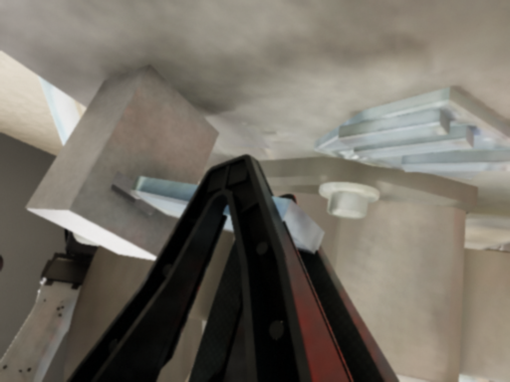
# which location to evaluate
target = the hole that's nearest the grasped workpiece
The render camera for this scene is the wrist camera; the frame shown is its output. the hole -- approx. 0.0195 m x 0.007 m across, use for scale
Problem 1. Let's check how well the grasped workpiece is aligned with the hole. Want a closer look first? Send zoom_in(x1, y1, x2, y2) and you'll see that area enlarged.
zoom_in(80, 80, 290, 290)
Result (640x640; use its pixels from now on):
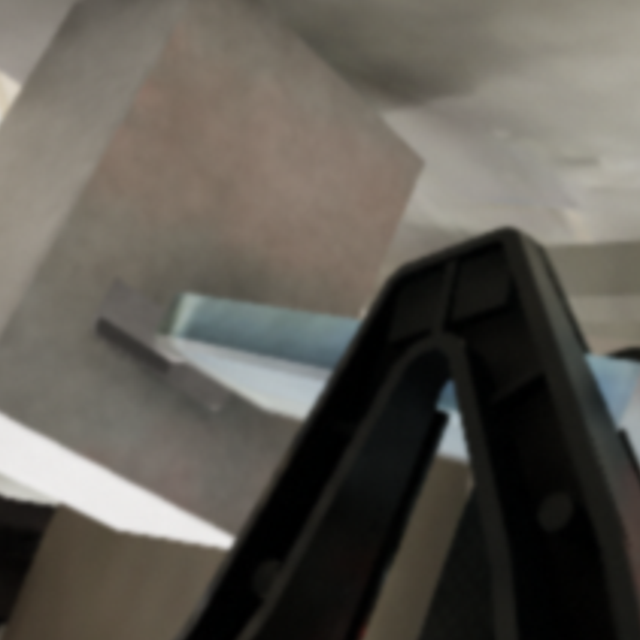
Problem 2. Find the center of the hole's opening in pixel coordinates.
(170, 348)
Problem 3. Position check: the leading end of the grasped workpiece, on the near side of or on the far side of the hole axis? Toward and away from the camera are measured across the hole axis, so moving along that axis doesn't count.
Far side
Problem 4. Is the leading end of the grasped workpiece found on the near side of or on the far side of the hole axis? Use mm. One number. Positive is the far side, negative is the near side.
4.7
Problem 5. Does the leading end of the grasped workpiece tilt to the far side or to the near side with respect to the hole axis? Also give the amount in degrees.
Far side, 2 deg
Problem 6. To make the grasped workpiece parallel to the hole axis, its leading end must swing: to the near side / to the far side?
Near side
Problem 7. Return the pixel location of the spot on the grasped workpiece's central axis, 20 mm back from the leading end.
(337, 380)
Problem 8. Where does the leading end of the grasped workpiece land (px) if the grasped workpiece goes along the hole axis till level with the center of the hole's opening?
(205, 355)
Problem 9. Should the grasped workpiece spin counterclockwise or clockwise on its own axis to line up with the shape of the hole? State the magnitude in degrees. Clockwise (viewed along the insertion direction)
Clockwise, 2 deg
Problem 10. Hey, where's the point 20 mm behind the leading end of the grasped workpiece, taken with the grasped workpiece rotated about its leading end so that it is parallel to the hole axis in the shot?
(344, 355)
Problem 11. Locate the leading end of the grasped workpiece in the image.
(225, 355)
